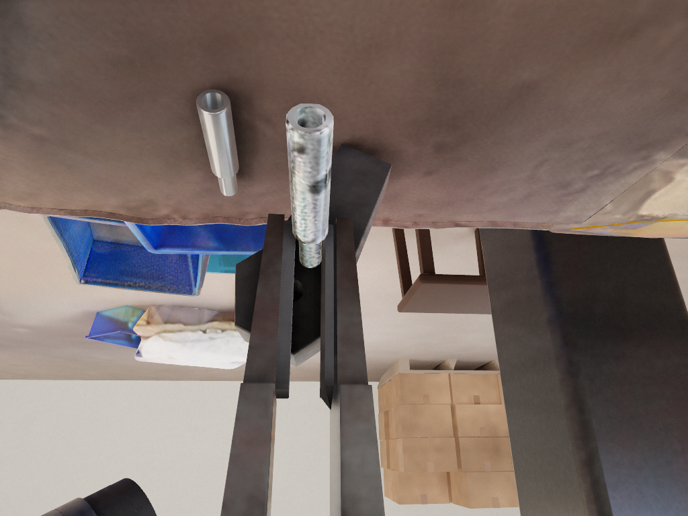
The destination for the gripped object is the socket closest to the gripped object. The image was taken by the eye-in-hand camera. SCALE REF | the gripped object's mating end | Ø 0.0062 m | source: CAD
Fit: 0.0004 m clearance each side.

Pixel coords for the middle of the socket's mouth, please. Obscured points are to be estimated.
(290, 290)
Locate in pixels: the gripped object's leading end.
(310, 259)
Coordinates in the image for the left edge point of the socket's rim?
(278, 291)
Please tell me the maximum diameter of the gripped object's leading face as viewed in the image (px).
22 px
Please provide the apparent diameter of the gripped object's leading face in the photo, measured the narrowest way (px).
19 px
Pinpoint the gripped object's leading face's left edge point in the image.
(299, 260)
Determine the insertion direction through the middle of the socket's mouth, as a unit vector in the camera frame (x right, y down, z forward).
[-0.05, 0.40, 0.92]
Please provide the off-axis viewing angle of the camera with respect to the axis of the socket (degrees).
20 degrees
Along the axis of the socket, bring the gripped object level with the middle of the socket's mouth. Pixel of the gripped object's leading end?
(310, 265)
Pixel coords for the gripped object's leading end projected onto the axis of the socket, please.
(290, 284)
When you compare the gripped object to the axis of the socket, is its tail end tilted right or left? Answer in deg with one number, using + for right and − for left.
+2
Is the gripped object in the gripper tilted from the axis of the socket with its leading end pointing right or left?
left
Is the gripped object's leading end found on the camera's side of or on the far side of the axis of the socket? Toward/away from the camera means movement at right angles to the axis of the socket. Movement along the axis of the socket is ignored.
far side
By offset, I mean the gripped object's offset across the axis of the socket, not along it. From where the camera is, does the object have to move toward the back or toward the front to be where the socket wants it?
front
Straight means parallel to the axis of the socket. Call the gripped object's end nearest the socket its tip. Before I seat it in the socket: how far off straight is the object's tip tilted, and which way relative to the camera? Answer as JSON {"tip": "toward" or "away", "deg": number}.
{"tip": "toward", "deg": 9}
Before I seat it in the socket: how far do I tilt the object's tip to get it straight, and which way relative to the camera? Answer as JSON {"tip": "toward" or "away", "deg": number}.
{"tip": "away", "deg": 9}
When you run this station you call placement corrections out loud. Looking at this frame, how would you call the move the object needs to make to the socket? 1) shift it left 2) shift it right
1
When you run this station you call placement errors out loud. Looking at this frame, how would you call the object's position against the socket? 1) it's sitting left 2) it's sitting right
2
